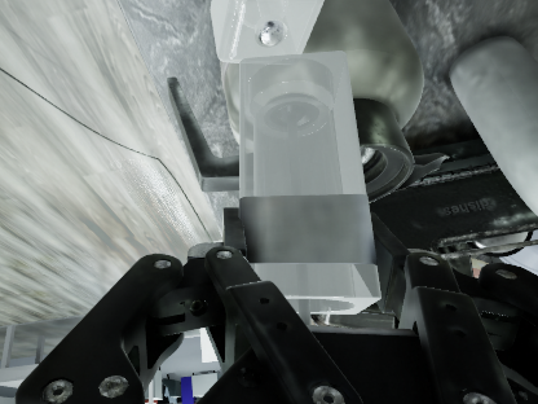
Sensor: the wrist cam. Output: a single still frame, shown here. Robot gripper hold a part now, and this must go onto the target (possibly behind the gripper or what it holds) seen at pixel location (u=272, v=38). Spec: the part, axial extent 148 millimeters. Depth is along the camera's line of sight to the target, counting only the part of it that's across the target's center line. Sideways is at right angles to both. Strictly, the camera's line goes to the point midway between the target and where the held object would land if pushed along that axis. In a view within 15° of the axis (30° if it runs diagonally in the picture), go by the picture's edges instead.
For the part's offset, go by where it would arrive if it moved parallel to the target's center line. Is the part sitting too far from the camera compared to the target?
Yes
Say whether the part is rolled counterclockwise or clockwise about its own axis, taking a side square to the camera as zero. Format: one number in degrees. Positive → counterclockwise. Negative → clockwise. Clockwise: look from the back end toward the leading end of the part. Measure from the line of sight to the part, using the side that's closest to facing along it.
-4.8
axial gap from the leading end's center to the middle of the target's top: 22.4 mm
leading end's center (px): (289, 86)
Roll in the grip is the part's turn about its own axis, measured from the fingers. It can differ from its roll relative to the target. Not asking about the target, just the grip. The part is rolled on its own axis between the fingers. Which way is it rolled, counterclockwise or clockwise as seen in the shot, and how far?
Counterclockwise, 6.9°
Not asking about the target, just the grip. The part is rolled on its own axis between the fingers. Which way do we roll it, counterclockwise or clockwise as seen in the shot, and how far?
Clockwise, 6.9°
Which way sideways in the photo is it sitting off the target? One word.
right
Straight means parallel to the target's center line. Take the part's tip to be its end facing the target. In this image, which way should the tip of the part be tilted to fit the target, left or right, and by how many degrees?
Left, 9.2 degrees
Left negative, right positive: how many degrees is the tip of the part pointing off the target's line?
9.2°
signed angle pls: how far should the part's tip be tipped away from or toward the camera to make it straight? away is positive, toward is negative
+5.2°
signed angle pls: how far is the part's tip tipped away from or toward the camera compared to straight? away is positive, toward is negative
-5.2°
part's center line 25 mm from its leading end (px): (292, 129)
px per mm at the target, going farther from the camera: 1.6
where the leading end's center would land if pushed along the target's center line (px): (281, 55)
